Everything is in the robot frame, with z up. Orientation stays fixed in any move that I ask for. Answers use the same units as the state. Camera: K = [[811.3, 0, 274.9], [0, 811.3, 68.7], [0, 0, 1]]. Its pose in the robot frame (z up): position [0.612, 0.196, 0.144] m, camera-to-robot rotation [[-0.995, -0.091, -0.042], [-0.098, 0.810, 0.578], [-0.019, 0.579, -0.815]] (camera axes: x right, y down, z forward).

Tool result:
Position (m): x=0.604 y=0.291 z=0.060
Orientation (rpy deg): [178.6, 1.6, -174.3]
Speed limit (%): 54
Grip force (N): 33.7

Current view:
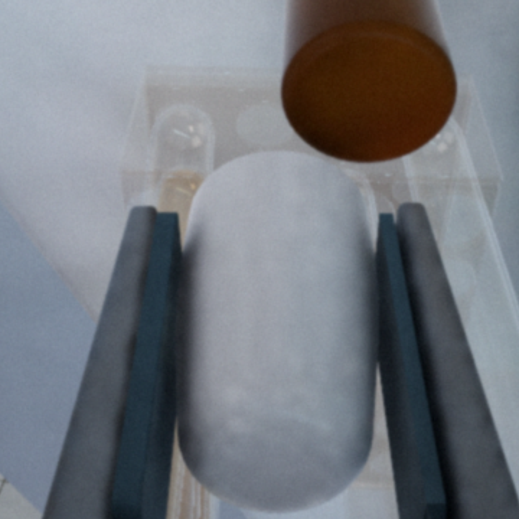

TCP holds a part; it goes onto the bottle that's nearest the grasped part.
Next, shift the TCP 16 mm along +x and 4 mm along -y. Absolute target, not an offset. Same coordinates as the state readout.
x=0.620 y=0.287 z=0.060
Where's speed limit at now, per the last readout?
54%
